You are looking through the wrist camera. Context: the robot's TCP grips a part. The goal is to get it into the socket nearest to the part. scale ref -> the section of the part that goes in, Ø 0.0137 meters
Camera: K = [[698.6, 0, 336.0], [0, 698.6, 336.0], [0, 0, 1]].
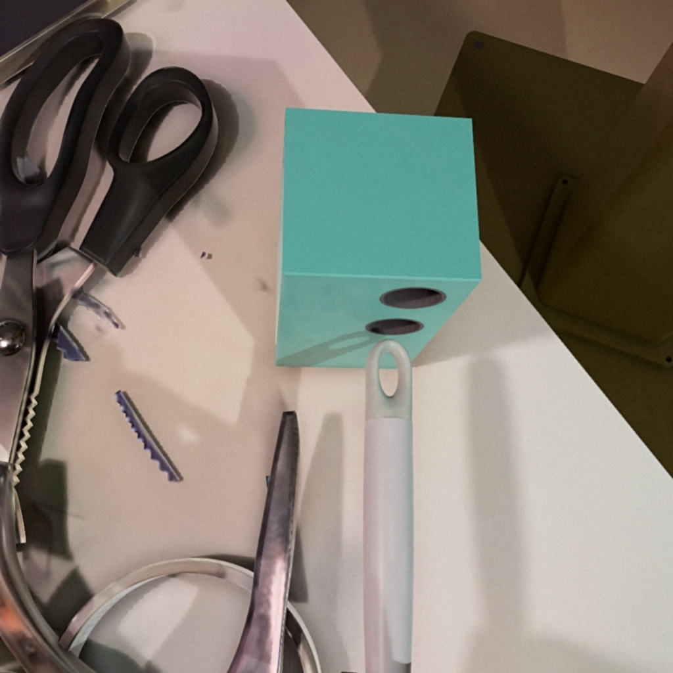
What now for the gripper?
Tilt the part's rear end 4° farther from the camera, pivoting on its leading end. Shift the part 1.8 mm right. Then push it straight in.
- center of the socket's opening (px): [394, 327]
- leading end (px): [388, 339]
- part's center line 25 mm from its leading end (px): [388, 423]
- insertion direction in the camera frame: [0.00, -0.96, 0.27]
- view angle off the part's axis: 71°
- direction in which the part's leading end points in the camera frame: [0.02, -0.94, 0.33]
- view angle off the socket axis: 73°
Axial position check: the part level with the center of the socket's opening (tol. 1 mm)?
no
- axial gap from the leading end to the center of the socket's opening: 3.8 mm
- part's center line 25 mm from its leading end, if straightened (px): [390, 424]
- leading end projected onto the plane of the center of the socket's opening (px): [388, 327]
